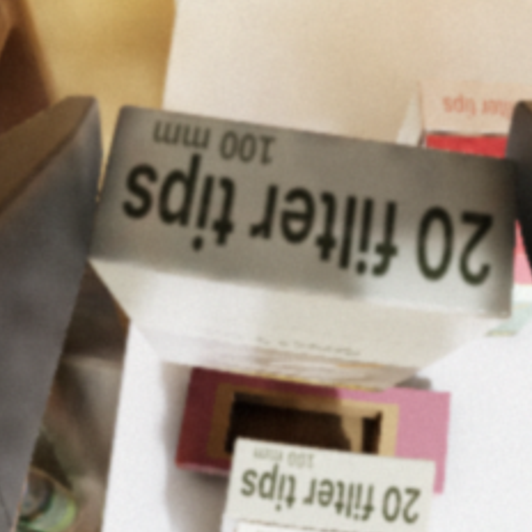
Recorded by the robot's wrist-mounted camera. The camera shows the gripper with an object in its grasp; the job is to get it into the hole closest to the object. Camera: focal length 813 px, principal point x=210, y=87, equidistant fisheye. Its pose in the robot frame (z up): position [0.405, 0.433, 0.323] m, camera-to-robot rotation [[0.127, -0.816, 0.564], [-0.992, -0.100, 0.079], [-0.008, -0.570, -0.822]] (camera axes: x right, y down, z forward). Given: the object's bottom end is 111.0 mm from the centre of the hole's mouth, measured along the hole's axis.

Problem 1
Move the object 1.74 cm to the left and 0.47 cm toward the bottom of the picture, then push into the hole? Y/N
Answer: No. That move goes the wrong way. Swing the object's upper end 8° toward the top of the picture, pivoting on its bottom. Move the object 1.74 cm to the right and 0.47 cm toward the bottom of the picture. Then guide it straight in.
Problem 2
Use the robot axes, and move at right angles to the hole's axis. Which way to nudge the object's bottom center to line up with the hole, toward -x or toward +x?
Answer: -x
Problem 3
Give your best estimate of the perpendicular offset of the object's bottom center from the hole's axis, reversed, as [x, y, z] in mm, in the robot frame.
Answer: [-2.4, -17.9, 0.0]
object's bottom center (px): x=277, y=334
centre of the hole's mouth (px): x=304, y=432
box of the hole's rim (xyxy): [223, 391, 382, 471]
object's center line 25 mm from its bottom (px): x=282, y=316
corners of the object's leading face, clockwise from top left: x=174, y=273, x=393, y=305, x=382, y=393, x=157, y=360
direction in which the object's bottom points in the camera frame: [0.03, 0.45, 0.89]
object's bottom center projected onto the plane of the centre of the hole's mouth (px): x=257, y=421
